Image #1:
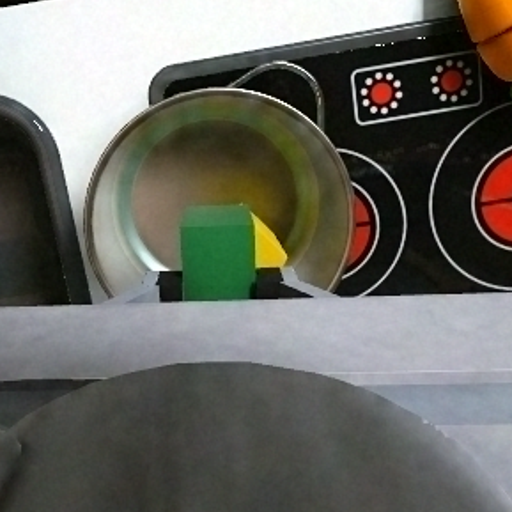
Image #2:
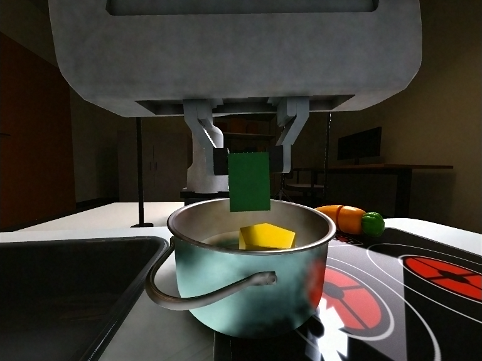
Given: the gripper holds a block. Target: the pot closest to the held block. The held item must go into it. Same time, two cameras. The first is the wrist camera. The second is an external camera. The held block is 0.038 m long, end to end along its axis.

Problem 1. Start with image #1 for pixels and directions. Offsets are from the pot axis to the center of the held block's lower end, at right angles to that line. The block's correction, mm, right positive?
2.4 mm

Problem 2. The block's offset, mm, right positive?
-2.4 mm

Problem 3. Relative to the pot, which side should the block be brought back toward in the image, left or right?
Right

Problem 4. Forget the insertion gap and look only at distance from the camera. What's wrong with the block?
Too far from the camera.

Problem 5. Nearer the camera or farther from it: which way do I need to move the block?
Nearer the camera.

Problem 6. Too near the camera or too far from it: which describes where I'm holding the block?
Too far from it.

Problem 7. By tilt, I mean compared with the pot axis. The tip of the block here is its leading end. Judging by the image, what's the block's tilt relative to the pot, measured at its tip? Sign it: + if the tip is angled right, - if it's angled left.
3°

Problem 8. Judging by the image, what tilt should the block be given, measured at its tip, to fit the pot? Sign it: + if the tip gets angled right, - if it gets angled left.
-3°

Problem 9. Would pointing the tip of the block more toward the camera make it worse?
No
